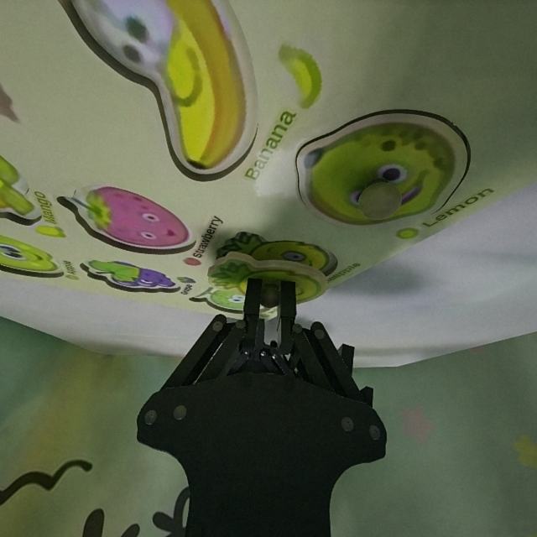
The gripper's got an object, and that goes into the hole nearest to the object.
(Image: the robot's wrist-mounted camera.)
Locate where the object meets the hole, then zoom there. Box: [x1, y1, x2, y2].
[170, 160, 410, 400]
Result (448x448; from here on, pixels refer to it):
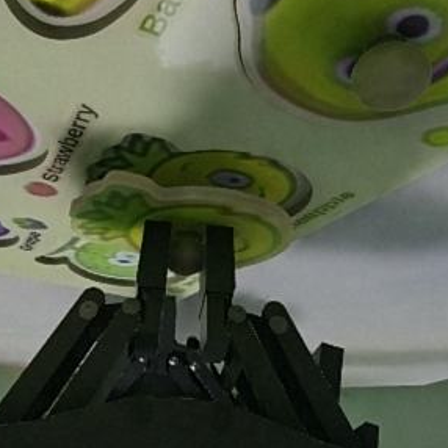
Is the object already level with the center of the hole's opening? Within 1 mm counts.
No
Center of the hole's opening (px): [199, 192]
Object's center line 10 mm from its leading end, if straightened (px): [180, 254]
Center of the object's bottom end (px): [182, 221]
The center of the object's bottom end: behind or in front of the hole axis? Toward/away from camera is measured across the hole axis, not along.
Behind
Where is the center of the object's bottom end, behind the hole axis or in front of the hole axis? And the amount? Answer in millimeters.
5.3 mm behind
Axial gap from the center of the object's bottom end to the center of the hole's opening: 7.2 mm
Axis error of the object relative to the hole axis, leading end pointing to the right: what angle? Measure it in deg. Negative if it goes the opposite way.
1
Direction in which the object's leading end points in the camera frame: [0.06, -0.89, 0.46]
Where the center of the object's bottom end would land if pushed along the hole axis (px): [183, 199]
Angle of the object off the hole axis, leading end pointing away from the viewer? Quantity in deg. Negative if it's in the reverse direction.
1
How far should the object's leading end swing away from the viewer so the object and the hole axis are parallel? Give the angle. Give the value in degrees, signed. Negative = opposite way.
-1
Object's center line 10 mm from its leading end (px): [179, 254]
